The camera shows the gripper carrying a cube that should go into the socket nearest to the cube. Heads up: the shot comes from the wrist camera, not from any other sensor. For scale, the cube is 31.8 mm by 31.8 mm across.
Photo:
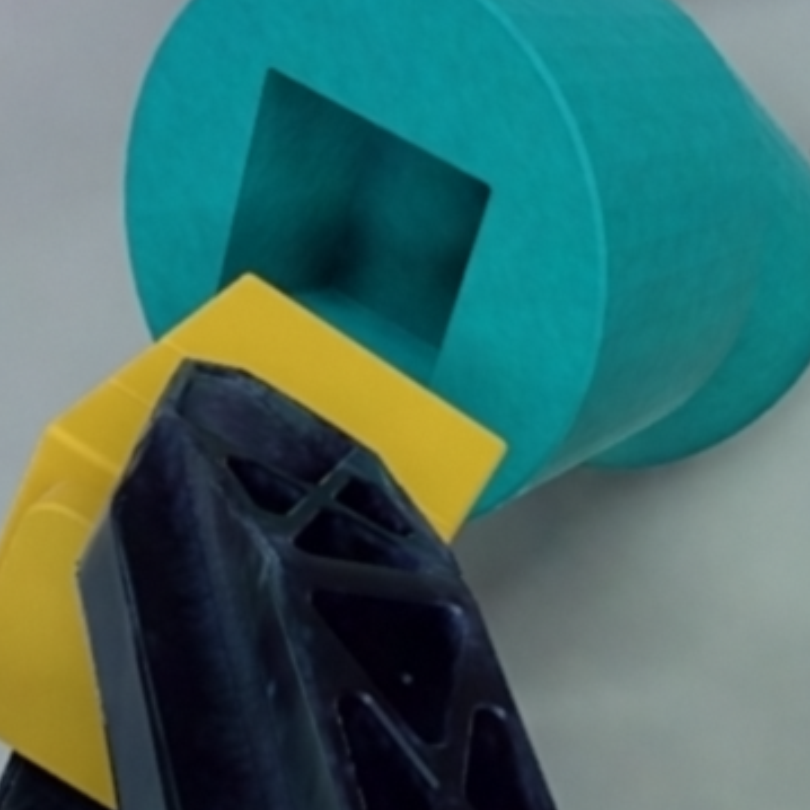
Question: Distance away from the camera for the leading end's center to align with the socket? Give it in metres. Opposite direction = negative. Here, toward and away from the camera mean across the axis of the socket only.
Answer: 0.0063
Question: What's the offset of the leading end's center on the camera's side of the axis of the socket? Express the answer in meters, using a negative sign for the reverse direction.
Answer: 0.0063
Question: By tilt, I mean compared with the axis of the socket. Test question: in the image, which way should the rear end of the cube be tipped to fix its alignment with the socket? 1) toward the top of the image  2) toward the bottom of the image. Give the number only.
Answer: 1
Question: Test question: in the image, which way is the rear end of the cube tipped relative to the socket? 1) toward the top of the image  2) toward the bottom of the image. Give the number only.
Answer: 2
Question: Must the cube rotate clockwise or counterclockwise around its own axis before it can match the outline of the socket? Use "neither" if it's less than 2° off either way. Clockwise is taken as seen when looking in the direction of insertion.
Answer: counterclockwise
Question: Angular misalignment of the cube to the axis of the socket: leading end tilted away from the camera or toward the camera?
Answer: away
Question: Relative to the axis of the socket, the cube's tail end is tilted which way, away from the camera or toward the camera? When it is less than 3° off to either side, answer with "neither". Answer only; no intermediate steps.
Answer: toward
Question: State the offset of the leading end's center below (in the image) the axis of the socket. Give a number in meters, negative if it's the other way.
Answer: 0.0220
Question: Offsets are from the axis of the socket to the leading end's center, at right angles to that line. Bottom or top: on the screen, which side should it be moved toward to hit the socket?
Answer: top
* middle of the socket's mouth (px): (341, 256)
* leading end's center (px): (315, 470)
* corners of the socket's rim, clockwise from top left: (267, 64), (493, 186), (412, 438), (210, 316)
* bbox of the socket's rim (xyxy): [210, 64, 493, 438]
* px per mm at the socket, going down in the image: 8.5
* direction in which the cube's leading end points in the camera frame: [0.22, -0.50, 0.84]
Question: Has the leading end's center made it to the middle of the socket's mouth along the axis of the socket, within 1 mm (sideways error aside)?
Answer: no
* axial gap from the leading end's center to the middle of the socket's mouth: 0.0243 m
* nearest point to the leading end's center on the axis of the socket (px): (205, 286)
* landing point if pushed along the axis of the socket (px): (438, 419)
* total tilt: 18°
